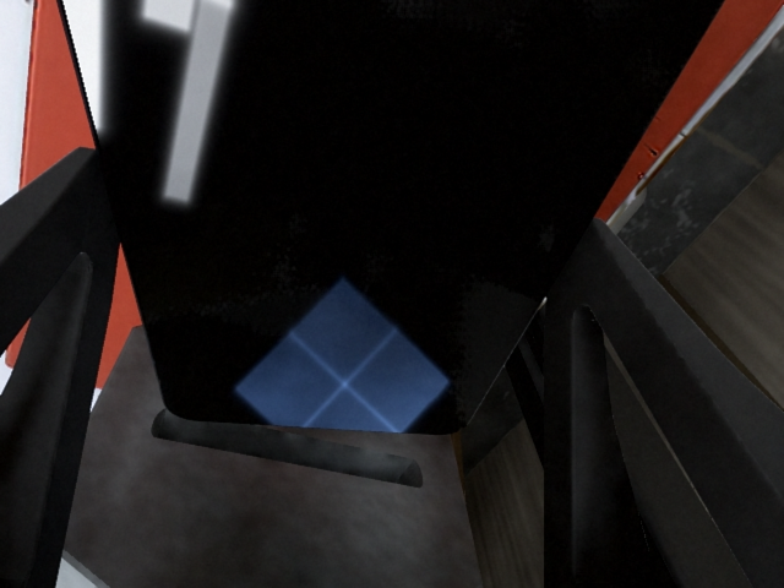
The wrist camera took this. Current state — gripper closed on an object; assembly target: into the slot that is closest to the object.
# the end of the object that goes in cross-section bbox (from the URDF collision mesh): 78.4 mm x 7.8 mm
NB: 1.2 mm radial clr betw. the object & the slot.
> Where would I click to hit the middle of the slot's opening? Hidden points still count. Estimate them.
(300, 449)
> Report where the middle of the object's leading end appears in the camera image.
(321, 418)
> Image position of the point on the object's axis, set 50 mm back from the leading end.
(344, 292)
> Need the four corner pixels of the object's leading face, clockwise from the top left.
(185, 398), (448, 415), (451, 438), (179, 422)
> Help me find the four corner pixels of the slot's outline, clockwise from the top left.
(159, 405), (420, 460), (424, 489), (148, 436)
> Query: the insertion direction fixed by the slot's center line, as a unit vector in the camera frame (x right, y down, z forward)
[-0.43, 0.74, 0.52]
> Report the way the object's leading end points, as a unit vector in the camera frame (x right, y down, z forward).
[-0.19, 0.68, 0.71]
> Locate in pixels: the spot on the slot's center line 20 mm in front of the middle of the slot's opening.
(324, 407)
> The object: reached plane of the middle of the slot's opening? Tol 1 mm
no
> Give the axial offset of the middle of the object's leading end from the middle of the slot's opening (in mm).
18 mm
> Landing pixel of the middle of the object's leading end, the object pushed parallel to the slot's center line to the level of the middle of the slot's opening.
(300, 455)
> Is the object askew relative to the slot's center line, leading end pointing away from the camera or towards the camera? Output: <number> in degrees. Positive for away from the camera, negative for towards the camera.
15
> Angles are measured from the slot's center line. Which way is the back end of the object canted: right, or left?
It's canted left.
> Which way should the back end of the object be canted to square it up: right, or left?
It should be canted right.
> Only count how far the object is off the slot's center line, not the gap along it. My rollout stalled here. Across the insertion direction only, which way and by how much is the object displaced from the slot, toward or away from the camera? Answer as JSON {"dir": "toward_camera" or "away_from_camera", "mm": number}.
{"dir": "toward_camera", "mm": 2}
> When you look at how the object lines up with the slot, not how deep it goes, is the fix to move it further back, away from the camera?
Yes
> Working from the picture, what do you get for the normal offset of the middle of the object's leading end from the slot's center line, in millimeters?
2 mm
